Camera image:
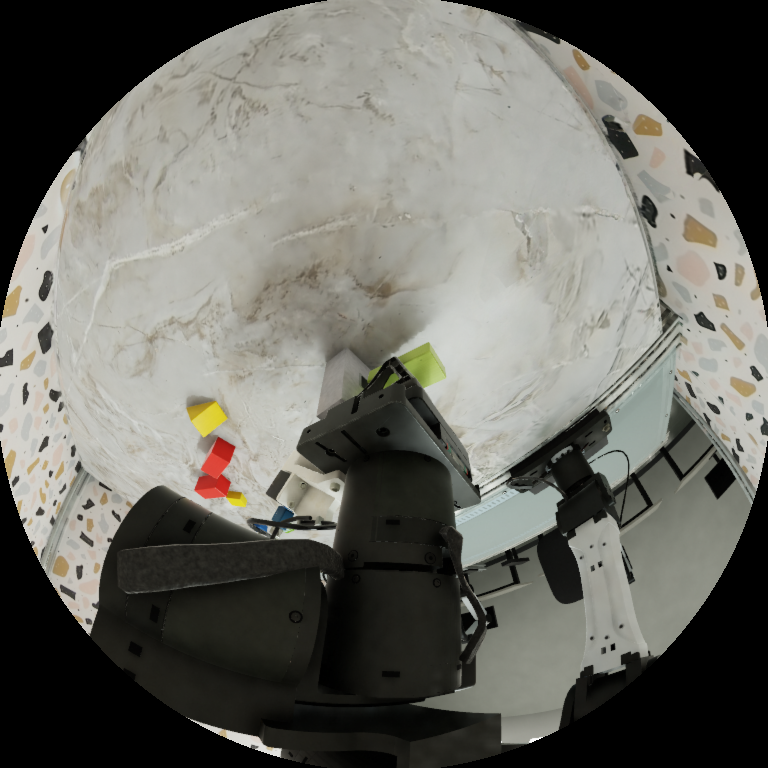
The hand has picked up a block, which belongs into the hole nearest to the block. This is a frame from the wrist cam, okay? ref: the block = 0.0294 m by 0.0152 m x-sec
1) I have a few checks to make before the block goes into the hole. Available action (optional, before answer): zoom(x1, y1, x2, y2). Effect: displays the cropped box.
zoom(330, 300, 450, 420)
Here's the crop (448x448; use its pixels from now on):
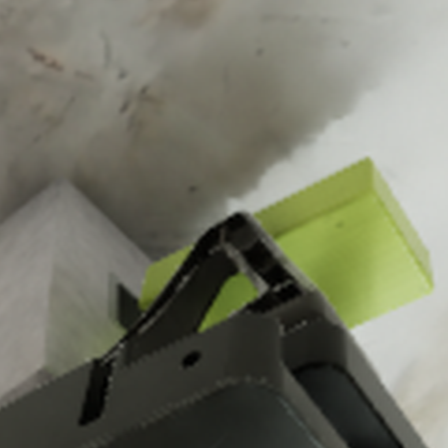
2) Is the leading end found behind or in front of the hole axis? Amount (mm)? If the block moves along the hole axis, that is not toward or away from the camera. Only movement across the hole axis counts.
Hard to tell from this view: somewhere between 6.0 mm in front and 4.0 mm behind. A closer look or another angle would help.
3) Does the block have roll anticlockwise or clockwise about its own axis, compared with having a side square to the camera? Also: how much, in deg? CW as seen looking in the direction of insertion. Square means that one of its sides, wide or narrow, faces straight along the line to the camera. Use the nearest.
anticlockwise, 31°
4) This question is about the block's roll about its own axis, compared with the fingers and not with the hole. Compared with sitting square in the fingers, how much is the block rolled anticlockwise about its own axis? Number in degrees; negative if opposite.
0
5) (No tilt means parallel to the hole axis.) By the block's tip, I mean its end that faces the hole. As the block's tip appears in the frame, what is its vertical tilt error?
Tip tilted up
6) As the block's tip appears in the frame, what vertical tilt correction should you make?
Tip tilted down
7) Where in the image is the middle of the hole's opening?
(160, 340)
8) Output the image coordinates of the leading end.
(177, 329)
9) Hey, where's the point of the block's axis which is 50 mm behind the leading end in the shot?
(369, 239)
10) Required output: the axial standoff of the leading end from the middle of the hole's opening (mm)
4.9 mm
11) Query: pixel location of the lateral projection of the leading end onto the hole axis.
(176, 329)
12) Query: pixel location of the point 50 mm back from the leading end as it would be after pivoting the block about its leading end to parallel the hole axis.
(355, 207)
